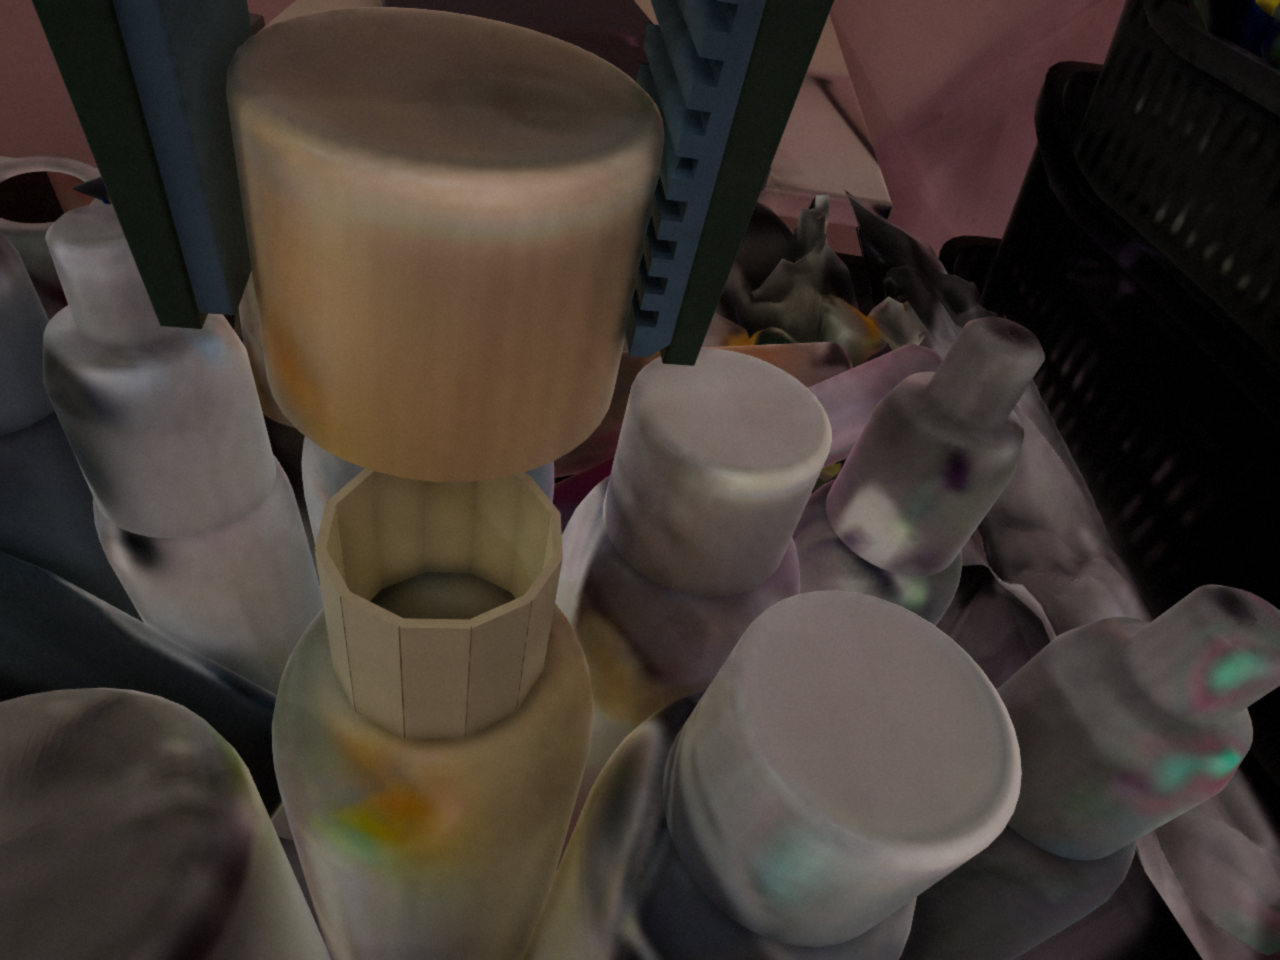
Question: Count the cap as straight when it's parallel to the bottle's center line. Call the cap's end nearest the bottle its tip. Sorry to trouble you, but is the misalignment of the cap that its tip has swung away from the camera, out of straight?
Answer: Yes

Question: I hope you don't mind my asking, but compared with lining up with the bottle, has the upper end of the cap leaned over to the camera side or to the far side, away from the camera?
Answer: Camera side

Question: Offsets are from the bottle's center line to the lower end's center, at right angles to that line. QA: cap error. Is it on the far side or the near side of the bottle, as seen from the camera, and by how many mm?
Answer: Far side, 2.1 mm
